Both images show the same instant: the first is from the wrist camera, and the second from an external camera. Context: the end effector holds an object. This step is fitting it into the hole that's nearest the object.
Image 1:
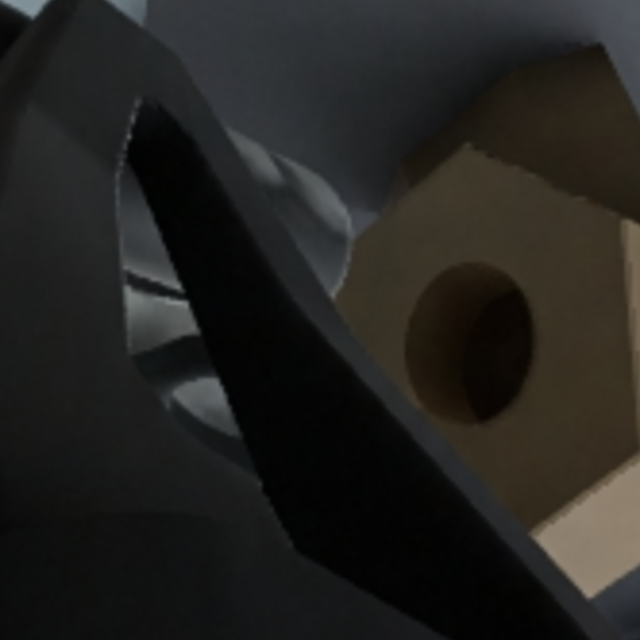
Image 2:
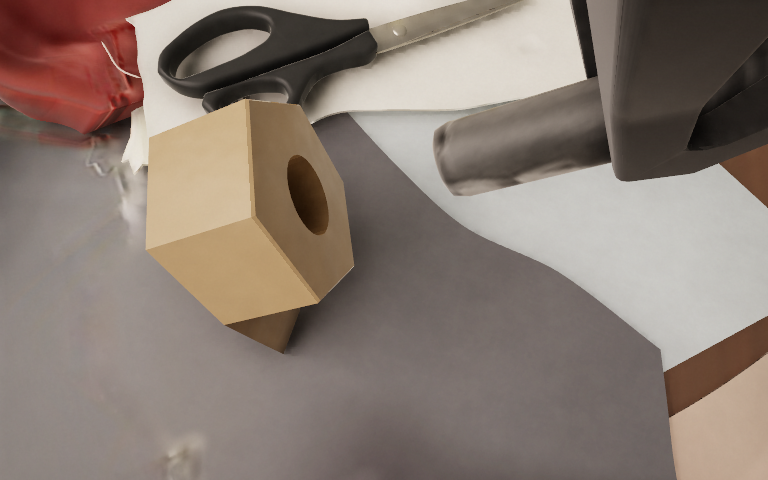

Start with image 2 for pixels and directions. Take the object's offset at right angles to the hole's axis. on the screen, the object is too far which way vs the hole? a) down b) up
a
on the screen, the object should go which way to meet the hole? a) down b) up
b
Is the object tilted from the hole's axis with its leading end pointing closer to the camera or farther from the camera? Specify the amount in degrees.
Farther, 3.3°
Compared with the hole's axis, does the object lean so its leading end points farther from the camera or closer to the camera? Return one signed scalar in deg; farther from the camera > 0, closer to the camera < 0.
3.3
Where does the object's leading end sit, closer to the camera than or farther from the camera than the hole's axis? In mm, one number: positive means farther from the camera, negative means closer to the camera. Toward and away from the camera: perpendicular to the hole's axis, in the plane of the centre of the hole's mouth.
2.2
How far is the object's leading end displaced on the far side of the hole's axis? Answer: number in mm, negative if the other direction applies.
2.2
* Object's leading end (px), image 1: [305, 255]
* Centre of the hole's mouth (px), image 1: [466, 341]
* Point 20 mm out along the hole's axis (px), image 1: [367, 302]
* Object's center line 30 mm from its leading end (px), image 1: [121, 174]
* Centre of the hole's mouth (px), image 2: [309, 195]
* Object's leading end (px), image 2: [438, 163]
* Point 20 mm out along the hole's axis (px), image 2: [390, 169]
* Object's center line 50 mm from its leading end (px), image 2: [708, 89]
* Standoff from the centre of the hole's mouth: 30.3 mm
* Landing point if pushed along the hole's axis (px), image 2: [315, 201]
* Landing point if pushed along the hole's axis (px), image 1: [460, 318]
